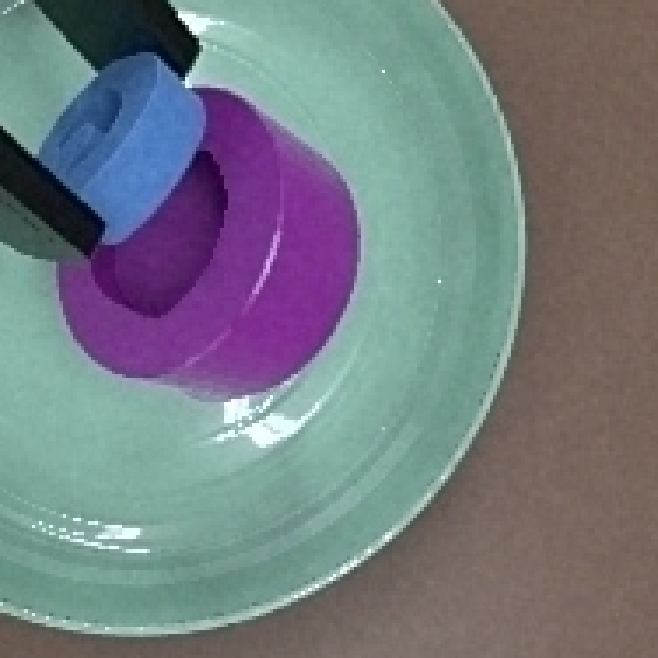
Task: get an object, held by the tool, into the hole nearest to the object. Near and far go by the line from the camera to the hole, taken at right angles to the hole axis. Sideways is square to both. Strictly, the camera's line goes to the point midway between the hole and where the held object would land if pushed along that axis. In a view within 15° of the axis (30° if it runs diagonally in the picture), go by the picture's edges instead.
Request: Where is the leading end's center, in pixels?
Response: x=139, y=166
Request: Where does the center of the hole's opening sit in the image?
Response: x=155, y=224
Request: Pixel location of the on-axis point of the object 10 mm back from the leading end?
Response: x=99, y=131
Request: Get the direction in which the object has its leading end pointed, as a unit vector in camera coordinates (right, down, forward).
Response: [0.46, 0.49, 0.74]
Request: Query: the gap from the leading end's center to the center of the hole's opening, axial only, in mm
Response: 7.6 mm
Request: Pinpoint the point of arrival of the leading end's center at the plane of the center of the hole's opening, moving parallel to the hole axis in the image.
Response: x=167, y=180
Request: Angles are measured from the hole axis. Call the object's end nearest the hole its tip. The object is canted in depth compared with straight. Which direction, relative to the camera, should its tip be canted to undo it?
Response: Away from the camera
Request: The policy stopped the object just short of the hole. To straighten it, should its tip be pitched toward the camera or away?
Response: Its tip should be pitched away from the camera.
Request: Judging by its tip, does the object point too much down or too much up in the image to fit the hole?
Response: down
